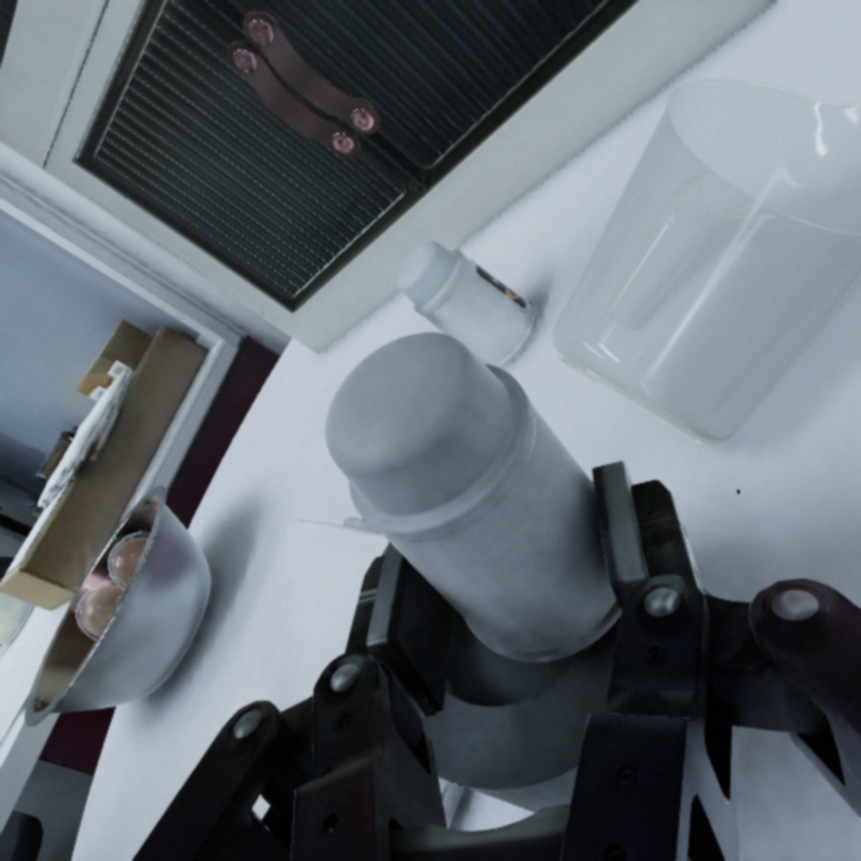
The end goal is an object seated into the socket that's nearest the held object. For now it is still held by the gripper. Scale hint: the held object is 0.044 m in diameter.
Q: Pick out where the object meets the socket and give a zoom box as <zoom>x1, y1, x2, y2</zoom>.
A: <zoom>270, 340, 770, 840</zoom>
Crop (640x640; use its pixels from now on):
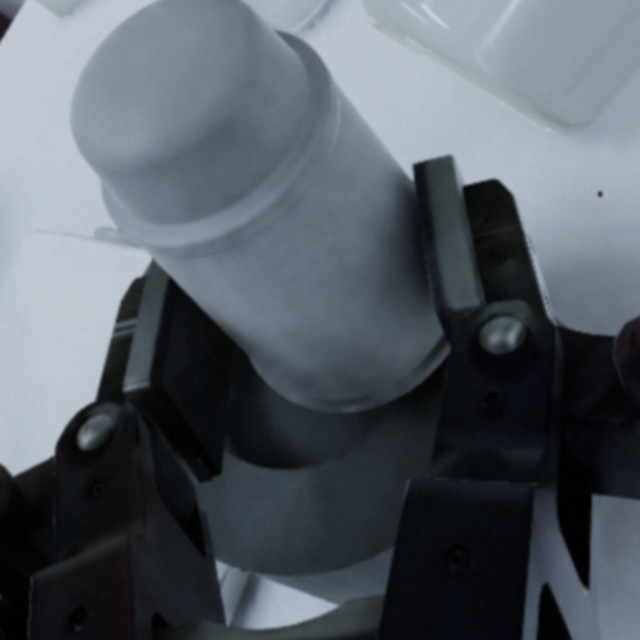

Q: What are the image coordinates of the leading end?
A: (353, 296)

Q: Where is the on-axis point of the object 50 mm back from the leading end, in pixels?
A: (221, 144)

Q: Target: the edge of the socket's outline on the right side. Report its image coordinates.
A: (408, 321)

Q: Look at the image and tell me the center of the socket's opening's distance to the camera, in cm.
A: 17.4 cm

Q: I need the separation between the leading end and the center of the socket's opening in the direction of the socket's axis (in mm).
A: 2.3 mm

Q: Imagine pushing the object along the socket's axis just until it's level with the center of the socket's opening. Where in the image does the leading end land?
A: (357, 301)

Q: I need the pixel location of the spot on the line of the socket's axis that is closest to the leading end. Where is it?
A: (285, 338)

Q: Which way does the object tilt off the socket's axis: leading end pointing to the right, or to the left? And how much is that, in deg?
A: right, 3°

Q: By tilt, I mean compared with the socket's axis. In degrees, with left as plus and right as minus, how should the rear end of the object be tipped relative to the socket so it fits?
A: -3°

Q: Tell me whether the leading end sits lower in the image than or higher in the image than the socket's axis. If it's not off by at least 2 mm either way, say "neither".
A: higher

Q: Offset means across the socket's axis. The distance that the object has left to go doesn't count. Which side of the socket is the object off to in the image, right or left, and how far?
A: Right, 13.7 mm

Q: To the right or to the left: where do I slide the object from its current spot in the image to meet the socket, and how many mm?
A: To the left, 13.7 mm

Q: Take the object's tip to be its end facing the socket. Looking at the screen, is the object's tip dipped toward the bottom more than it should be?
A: Yes

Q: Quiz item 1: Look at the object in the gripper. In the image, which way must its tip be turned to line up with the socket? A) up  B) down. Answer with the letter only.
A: A
